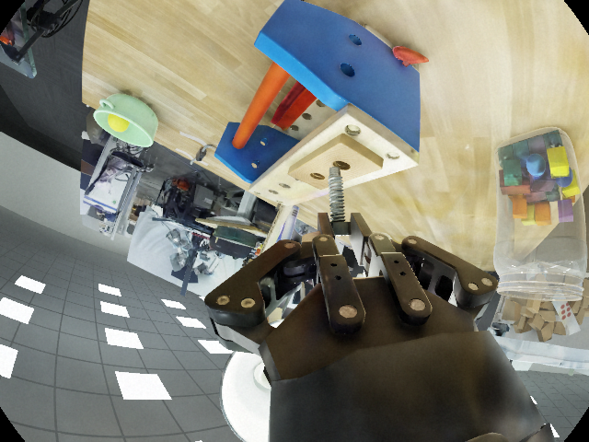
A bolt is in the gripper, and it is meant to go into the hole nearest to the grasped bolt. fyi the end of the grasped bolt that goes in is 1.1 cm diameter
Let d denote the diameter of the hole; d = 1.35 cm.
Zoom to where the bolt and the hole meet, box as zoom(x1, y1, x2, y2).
zoom(290, 130, 390, 230)
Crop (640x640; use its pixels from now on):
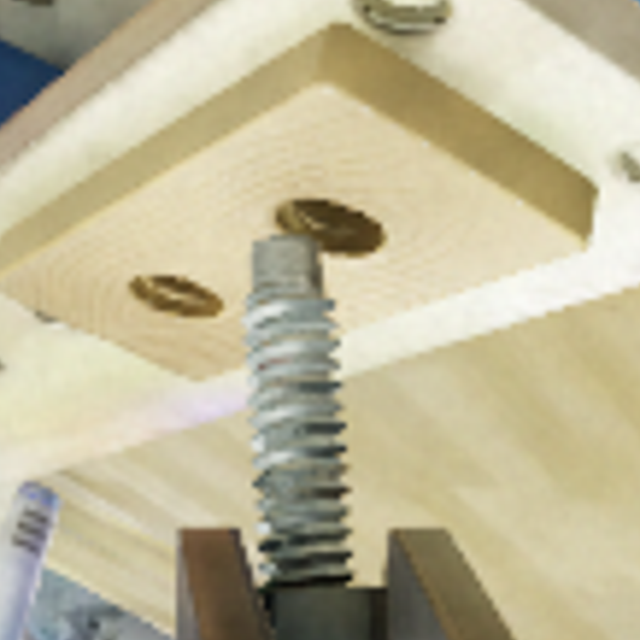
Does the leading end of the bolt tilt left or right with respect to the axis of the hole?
Left
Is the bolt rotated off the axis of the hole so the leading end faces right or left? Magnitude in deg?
18 deg left
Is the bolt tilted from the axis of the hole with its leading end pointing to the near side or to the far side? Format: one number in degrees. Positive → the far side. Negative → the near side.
-8
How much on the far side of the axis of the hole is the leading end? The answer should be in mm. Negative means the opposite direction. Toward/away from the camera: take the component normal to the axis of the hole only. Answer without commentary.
-1
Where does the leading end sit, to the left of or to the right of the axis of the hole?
Left
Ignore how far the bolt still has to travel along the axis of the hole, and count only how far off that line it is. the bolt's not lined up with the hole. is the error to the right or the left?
to the left
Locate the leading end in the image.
x=283, y=242
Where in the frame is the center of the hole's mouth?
x=330, y=229
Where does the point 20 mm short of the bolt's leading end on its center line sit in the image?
x=296, y=406
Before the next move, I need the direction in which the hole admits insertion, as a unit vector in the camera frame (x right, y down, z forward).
[0.27, -0.94, 0.20]
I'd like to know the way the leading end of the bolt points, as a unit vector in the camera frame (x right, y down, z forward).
[-0.04, -0.99, 0.10]
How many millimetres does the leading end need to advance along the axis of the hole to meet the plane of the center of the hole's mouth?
4 mm
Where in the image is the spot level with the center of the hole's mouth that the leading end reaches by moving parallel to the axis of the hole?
x=290, y=215
